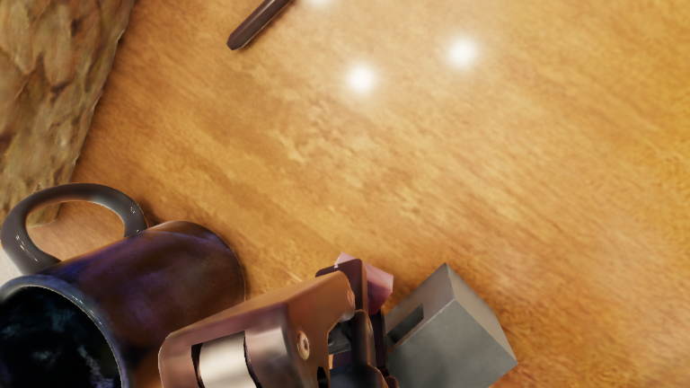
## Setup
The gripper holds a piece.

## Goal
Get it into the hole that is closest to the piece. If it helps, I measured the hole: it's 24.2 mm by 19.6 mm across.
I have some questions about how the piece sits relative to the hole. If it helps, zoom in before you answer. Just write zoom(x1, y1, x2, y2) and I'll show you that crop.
zoom(350, 258, 480, 388)
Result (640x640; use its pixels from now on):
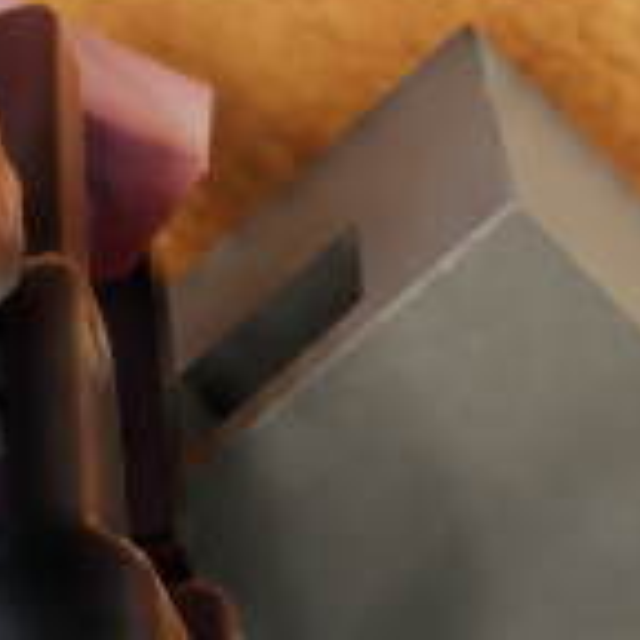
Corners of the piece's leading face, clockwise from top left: (211, 88), (207, 166), (66, 361), (82, 267)
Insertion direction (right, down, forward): [0.70, 0.71, -0.05]
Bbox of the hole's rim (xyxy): [161, 217, 362, 475]
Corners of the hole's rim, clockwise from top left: (178, 376), (359, 217), (362, 301), (161, 475)
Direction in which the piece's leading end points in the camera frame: [0.84, 0.54, -0.02]
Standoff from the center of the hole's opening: 14.9 mm
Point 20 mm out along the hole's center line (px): (109, 183)
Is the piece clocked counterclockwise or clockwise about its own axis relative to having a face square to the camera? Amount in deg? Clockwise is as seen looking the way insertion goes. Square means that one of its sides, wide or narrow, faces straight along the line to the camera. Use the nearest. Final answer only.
23 deg clockwise
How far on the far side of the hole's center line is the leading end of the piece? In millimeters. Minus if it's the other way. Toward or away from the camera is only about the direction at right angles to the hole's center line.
3.4
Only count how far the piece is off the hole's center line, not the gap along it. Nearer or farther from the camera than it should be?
farther
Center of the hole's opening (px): (264, 341)
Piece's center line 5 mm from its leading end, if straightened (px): (103, 181)
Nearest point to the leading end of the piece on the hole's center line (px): (148, 223)
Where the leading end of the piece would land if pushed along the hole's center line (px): (255, 336)
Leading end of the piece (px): (141, 220)
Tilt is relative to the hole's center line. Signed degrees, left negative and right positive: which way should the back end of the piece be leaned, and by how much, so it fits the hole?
+13°
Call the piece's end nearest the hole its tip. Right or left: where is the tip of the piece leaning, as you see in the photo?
right
